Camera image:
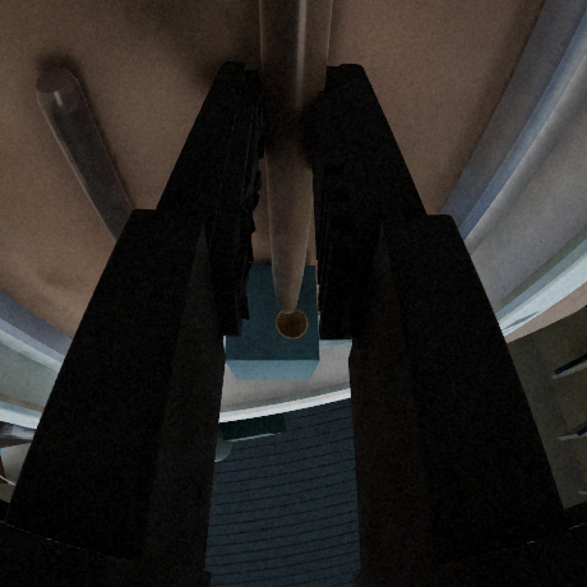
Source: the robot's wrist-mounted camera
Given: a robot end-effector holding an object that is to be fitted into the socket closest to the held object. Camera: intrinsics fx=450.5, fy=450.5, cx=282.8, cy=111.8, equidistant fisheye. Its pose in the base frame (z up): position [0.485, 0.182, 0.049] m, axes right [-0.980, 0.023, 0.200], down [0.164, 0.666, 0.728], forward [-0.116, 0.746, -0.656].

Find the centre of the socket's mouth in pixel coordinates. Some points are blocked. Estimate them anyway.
(291, 323)
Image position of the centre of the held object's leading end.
(286, 304)
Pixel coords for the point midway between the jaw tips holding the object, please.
(291, 108)
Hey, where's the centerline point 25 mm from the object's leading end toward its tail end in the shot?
(287, 264)
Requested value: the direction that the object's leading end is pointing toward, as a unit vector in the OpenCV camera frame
[-0.01, 0.73, 0.68]
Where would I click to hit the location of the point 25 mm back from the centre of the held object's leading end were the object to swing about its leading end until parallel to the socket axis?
(288, 272)
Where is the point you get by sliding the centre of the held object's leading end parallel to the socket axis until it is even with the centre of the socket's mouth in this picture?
(286, 313)
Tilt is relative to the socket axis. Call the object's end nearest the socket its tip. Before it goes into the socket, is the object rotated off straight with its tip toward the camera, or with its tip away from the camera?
It's rotated with its tip toward the camera.
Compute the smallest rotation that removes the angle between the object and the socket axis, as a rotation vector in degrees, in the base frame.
[-5, 0, 1]
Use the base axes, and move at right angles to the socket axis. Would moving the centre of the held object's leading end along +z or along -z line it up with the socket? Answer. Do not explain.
+z
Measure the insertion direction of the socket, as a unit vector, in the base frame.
[0.04, 1.00, 0.00]
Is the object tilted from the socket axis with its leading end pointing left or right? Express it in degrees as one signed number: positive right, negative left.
+1
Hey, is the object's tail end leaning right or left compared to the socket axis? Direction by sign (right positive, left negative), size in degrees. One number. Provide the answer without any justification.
-1
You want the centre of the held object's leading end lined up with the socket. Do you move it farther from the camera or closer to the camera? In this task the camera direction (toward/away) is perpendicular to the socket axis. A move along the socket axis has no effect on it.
Closer
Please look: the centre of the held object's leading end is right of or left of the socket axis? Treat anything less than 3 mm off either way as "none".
none
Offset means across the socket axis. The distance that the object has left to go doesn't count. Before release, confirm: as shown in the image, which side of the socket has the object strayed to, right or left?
Left
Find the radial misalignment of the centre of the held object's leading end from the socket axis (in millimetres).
3.4
